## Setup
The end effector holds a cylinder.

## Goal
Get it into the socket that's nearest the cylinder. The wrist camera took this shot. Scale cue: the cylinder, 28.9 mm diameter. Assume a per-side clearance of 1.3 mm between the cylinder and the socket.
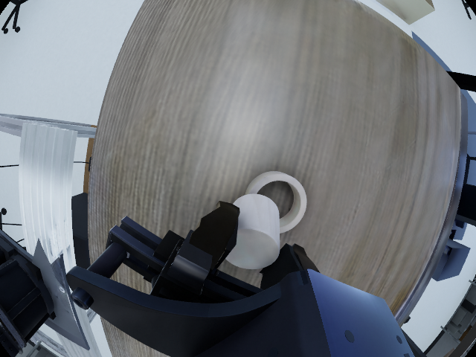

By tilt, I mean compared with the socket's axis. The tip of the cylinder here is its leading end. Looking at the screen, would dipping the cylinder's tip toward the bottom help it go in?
Yes
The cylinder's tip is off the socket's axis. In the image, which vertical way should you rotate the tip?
Down
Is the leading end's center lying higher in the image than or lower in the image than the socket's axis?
lower
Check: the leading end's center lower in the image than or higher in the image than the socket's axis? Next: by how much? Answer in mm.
2.8 mm lower
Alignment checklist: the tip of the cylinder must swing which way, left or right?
left
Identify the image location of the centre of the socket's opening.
(277,205)
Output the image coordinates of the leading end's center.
(254,214)
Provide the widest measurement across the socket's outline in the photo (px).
49
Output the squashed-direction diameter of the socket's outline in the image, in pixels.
45
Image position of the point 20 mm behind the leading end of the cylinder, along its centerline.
(251,237)
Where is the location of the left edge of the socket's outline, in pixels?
(253,206)
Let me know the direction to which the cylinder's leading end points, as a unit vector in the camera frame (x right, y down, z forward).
[0.16, -0.43, 0.89]
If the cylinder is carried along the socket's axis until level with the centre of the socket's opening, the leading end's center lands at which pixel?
(252,210)
